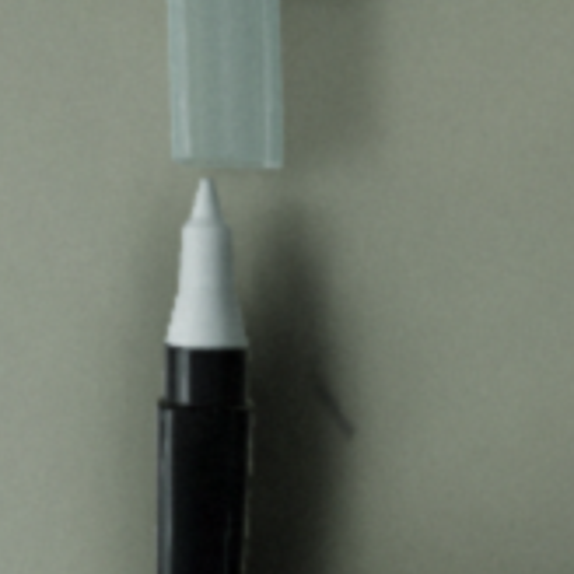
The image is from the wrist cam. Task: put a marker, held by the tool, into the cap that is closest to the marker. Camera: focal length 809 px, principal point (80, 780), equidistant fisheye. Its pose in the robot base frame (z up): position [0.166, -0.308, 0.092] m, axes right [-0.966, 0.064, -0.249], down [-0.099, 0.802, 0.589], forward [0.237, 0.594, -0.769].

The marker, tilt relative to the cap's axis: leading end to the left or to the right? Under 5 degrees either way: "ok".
ok
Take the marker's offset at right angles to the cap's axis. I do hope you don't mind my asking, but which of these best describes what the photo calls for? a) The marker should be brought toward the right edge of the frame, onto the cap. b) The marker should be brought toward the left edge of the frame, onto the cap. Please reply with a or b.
a
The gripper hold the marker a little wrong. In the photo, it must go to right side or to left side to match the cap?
Right side
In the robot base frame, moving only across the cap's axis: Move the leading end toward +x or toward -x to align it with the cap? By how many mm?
-x, 1.9 mm
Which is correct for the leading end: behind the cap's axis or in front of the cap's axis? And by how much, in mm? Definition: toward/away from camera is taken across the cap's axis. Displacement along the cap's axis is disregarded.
Hard to tell from this view: somewhere between 5.0 mm in front and 10.0 mm behind. I'd look again from closer, or from another side.
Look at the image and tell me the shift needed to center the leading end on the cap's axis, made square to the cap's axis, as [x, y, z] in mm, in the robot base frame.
[-1.9, 0.0, -1.9]
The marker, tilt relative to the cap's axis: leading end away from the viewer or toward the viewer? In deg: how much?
0 degrees
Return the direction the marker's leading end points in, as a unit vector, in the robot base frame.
[-0.03, -1.00, 0.01]
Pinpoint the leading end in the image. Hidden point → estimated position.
(207, 176)
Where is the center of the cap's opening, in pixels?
(228, 163)
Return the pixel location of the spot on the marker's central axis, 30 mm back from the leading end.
(204, 461)
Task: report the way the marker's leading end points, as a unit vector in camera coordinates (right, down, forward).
[-0.03, -0.79, -0.61]
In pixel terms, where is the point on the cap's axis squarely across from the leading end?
(228, 179)
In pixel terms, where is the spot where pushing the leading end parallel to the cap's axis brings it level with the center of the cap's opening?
(207, 160)
